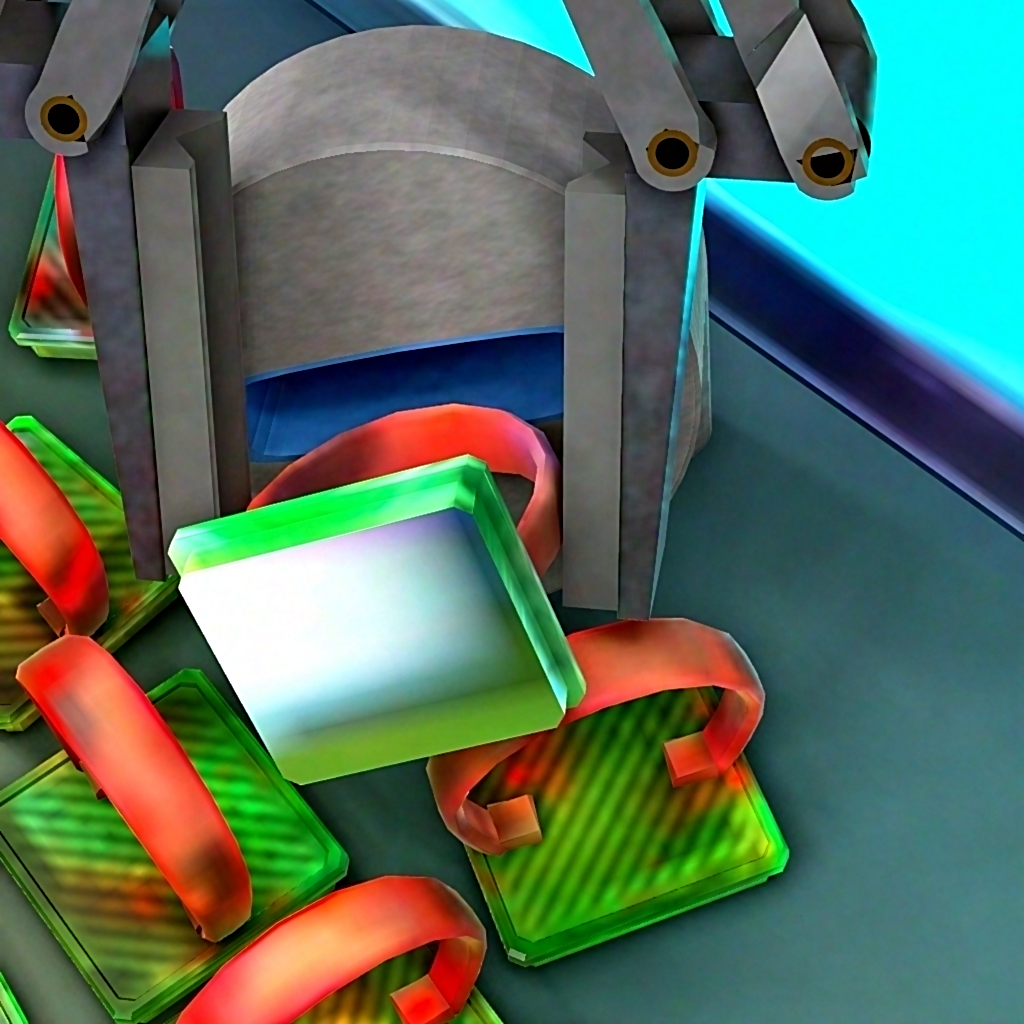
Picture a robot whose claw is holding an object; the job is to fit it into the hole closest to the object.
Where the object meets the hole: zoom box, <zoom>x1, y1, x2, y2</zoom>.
<zoom>130, 150, 750, 770</zoom>
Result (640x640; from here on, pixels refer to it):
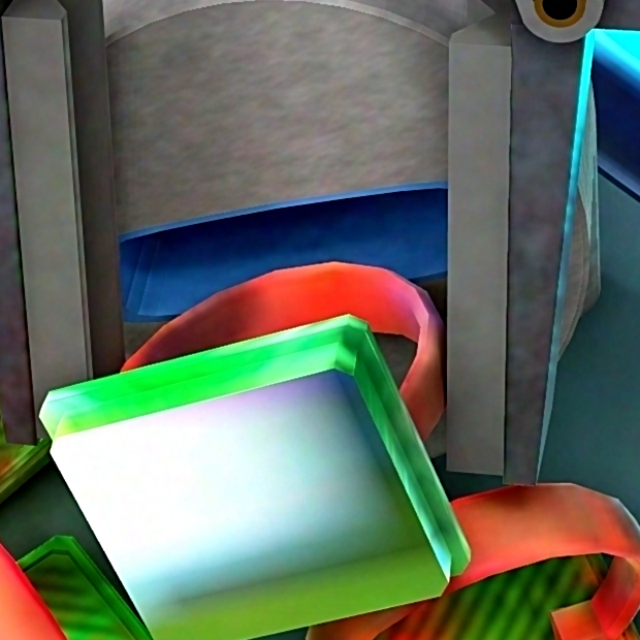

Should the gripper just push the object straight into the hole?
No. Shift the object 1 mm left and 6 mm to the near side. Then guide it straight in.
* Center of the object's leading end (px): (293, 299)
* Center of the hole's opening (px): (293, 253)
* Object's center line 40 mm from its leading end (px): (259, 479)
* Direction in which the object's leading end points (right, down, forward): [0.08, -0.60, 0.80]
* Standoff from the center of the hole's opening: 2 mm
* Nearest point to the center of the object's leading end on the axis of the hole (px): (291, 263)
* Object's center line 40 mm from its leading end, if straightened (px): (258, 483)
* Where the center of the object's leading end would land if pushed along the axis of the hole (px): (295, 290)
